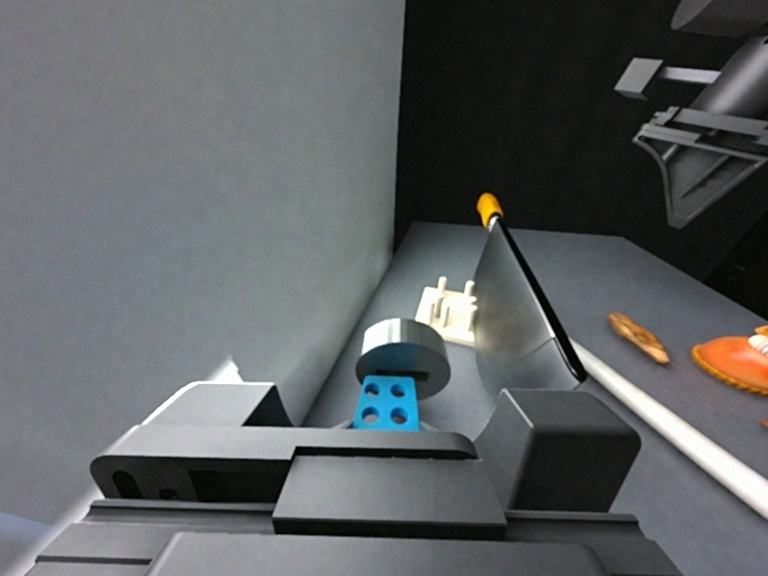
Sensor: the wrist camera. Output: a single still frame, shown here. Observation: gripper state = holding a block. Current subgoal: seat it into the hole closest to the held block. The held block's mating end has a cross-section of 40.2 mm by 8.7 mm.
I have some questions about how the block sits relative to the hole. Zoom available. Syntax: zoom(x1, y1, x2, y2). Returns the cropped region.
zoom(310, 340, 450, 480)
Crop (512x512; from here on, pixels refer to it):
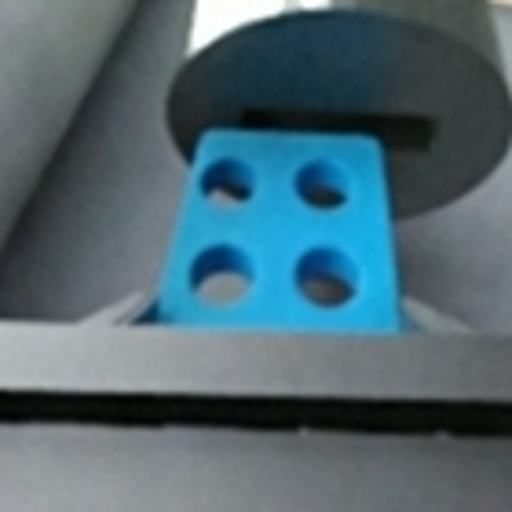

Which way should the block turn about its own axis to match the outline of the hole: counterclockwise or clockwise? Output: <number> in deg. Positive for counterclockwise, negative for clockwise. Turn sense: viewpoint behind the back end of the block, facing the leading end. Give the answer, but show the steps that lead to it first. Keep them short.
Across its leading end, its midline runs from [205, 143] to [374, 147]
Matched to the hole, that would run from [205, 142] to [374, 149]
So it's rolled about 1° counterclockwise
=> -1

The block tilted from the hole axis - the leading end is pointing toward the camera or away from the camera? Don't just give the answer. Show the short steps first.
If it were straight, the block would be seen about 56° from end-on
It's seen about 48° from end-on
Its back end leans 56 - 48 = 8° toward the camera, so its leading end points away from the camera
=> Away

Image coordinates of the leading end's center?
[289, 145]

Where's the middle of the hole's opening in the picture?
[337, 130]

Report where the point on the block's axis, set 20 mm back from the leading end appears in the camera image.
[285, 226]

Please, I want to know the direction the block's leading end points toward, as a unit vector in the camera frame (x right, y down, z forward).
[0.06, -0.42, 0.90]

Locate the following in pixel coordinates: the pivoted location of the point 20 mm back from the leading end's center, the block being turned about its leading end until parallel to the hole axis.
[285, 235]

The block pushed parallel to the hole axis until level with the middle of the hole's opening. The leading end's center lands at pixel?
[290, 127]

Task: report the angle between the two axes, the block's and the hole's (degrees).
8 degrees
